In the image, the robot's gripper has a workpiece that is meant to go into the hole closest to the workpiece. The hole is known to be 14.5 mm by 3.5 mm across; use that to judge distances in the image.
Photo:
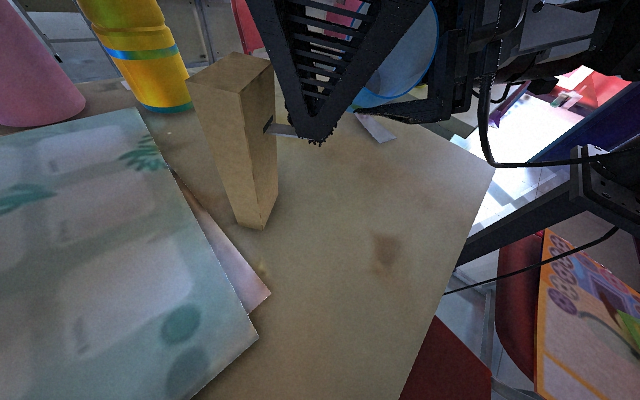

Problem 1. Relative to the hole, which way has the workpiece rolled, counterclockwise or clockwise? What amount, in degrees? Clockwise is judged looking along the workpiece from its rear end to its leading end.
clockwise, 4°
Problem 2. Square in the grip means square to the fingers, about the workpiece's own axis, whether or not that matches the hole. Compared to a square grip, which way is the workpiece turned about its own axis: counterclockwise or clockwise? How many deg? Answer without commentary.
counterclockwise, 2°
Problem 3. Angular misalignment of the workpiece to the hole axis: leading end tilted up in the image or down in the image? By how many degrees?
down, 6°
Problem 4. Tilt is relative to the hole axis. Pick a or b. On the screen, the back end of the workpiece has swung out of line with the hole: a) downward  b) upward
b
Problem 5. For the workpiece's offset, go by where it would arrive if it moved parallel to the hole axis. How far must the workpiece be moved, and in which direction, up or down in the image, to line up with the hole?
2 mm up
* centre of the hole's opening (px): [268, 124]
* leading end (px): [269, 128]
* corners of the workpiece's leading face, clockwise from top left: [272, 122], [272, 124], [265, 134], [265, 131]
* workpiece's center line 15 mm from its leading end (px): [293, 131]
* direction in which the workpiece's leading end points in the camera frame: [-0.99, -0.15, 0.07]
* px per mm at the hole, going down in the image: 1.7
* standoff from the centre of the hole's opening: 2 mm
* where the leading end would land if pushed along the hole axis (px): [265, 127]
